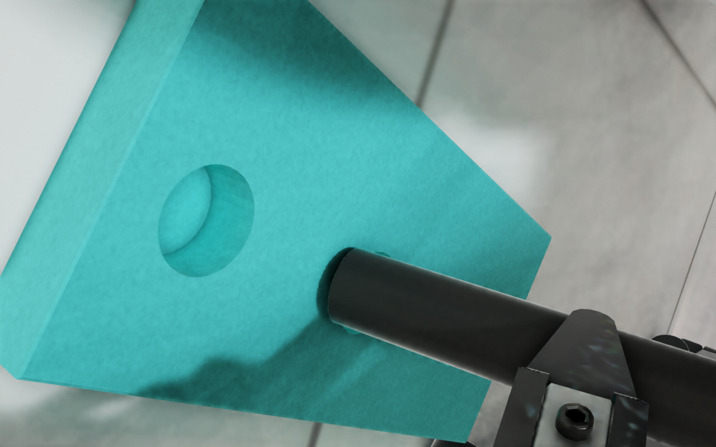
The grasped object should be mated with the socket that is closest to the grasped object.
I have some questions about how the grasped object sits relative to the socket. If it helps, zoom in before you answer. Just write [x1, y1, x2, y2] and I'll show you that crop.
[240, 107, 580, 447]
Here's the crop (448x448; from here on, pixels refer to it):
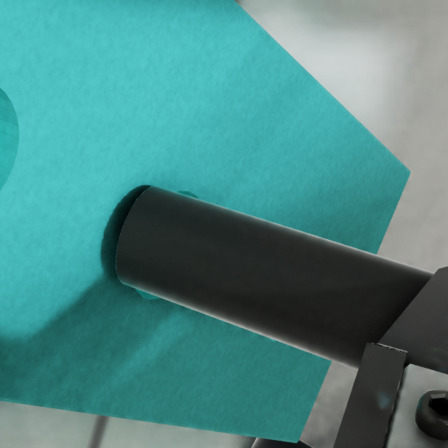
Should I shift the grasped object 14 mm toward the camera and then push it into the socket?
Not yet. That move goes the wrong way. Swing the grasped object's tail end 5° down in the image and 14° toward the camera, pivoting on its leading end. Shift the grasped object 14 mm away from the camera. Then slide it straight in.
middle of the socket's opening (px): (169, 245)
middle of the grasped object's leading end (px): (141, 235)
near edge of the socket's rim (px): (138, 231)
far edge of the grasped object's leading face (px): (158, 243)
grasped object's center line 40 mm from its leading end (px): (354, 308)
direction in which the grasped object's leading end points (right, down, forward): [-0.88, -0.26, 0.40]
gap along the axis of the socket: 3 mm
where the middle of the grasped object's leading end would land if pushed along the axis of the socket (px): (130, 230)
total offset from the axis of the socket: 14 mm
